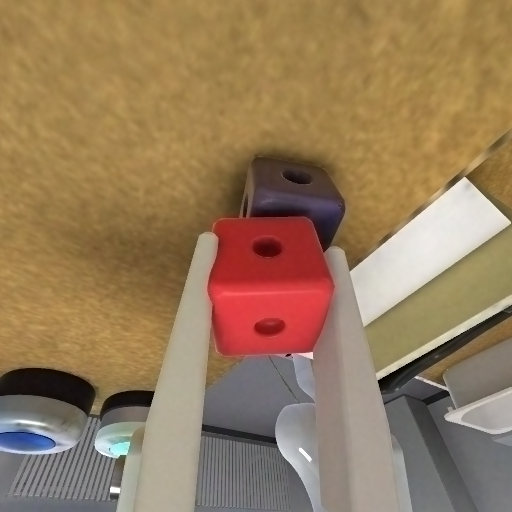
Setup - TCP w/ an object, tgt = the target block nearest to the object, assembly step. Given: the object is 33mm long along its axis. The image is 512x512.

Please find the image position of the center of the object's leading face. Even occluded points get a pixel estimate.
(261, 251)
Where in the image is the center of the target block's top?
(291, 238)
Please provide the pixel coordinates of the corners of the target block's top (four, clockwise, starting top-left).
(257, 193), (349, 207), (318, 274), (241, 266)
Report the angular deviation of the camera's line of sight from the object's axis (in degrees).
41
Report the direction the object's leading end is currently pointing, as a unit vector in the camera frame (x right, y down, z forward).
[-0.06, -0.66, 0.75]
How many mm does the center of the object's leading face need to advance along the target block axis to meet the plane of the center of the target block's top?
3.6 mm
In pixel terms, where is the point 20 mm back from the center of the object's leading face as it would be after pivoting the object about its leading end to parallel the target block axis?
(266, 291)
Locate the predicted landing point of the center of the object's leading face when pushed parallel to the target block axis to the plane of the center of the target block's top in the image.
(260, 245)
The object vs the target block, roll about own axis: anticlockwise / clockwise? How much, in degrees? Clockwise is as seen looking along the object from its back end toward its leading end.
11° anticlockwise
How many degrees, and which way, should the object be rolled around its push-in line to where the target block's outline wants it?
11° clockwise.
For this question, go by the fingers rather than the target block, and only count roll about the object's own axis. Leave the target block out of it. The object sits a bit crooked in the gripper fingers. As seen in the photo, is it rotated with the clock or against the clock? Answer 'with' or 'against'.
against
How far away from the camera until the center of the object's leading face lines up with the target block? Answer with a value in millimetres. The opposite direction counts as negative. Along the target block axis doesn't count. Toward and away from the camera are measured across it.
-0.7
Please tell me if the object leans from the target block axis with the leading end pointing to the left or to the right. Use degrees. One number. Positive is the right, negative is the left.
0
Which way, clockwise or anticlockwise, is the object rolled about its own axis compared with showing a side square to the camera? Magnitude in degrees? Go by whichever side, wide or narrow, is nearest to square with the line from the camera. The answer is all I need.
6° clockwise
